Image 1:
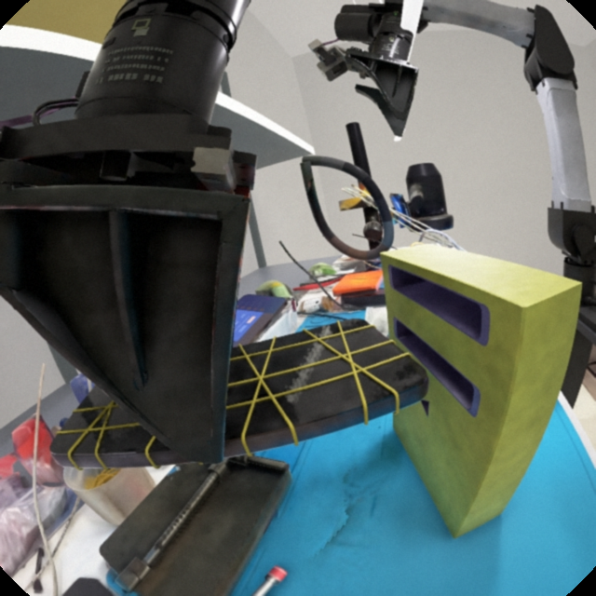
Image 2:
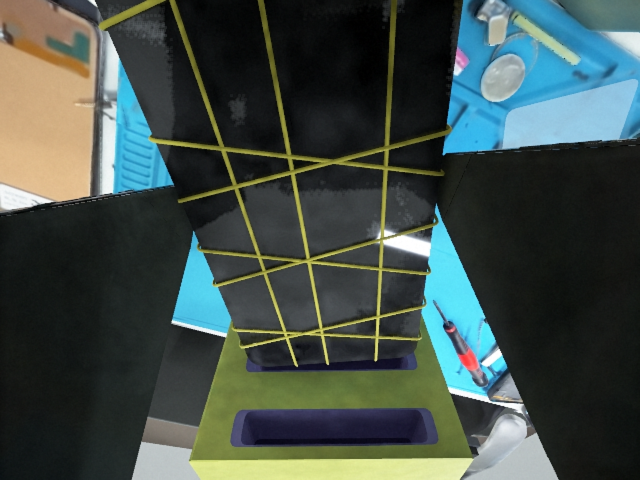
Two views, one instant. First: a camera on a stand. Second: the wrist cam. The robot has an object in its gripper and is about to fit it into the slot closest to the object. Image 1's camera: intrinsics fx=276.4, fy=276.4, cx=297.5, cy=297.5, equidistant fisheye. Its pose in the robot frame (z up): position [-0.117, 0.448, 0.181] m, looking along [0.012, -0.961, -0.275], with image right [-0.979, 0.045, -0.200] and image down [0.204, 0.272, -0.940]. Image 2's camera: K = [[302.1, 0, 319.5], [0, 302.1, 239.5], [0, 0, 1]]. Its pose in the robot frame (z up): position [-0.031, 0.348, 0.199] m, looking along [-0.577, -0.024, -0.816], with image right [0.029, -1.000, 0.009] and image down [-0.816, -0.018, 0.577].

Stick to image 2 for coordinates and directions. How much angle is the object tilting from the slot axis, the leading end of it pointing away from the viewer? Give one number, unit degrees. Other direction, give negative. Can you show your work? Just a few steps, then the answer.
If it were straight, the object would be seen about 34° from end-on
It's seen about 33° from end-on
Its back end leans 34 - 33 = 1° toward the viewer, so its leading end points away from the viewer
=> 1
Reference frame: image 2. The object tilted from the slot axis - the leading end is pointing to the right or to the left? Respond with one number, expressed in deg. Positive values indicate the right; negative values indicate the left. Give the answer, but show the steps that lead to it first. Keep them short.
Leading end at [332, 356]
50 mm back along its center line: [321, 277]
If it were straight, that would be at [334, 275]
The difference has a component of 12.8 px to the left
At about 2.74 px/mm, that's 12.8 / 2.74 = 4.7 mm
Its back end leans asin(4.7 / 50) = 5° that way, so its leading end points to the right
=> 5
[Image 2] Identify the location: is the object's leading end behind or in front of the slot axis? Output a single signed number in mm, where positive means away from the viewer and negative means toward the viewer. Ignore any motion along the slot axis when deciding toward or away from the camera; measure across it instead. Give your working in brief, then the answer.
Image 2: leading end at [332, 356], slot at [331, 358]
Image 1: leading end at [393, 346], slot at [427, 356]
Let g be the gap along the axis, d the offset away from image 2's camera, and s the offset to the right in image 2
s ≈ 0.8 mm
In image 2 it looks 0.8 mm out along the axis: 0.55 g + 0.83 d = 0.8
In image 1 it looks 14.2 mm out along the axis: 0.91 g + 0.26 d + 0.33 s = 14.2
Solving: g = 18.6 mm, d = -11.3 mm
=> -11.3
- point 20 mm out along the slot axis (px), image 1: [392, 367]
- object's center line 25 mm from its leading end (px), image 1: [344, 361]
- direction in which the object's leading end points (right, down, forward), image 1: [0.97, -0.23, 0.12]
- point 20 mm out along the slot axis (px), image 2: [331, 333]
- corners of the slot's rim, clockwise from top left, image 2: [257, 347], [404, 346], [410, 369], [253, 370]
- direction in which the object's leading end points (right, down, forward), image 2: [0.11, 0.80, 0.58]
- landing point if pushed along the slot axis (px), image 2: [332, 378]
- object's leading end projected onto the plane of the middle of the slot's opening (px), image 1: [427, 336]
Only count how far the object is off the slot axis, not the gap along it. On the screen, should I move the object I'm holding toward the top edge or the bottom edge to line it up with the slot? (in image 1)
bottom
